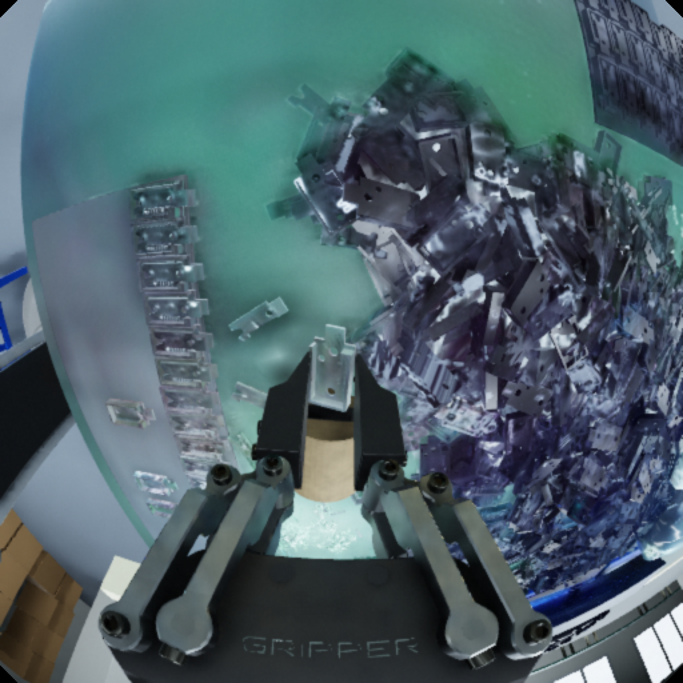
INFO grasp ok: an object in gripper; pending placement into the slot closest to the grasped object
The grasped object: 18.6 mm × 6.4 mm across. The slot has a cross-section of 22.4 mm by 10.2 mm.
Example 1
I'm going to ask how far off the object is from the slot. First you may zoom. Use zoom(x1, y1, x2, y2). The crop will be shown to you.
zoom(230, 260, 400, 430)
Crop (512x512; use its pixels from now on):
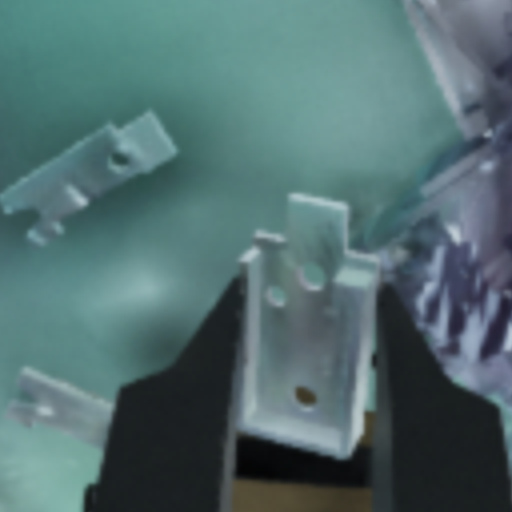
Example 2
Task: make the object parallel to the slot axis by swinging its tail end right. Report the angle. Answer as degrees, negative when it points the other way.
1.0
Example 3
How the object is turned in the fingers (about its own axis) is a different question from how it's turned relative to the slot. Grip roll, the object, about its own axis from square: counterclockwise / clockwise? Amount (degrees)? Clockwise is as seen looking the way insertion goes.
Clockwise, 19.8 deg
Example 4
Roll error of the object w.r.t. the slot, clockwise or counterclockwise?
Clockwise
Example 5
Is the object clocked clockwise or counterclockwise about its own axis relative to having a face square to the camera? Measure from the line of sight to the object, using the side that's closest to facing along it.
Clockwise
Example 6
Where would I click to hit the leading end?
(298,434)
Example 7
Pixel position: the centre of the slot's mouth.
(299,462)
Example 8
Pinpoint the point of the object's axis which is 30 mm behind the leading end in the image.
(309,259)
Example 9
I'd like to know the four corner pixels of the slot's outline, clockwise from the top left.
(231,438), (368,448), (370,486), (225,475)
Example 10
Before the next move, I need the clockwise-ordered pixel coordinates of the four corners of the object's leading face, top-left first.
(251,408), (361,437), (349,461), (234,430)
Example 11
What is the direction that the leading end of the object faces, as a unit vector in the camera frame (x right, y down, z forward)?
[-0.07, 0.90, 0.43]
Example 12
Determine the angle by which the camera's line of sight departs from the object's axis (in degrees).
53.5 deg
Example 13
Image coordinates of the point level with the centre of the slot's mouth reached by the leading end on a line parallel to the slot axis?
(295,465)
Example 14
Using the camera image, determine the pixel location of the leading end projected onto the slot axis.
(301,431)
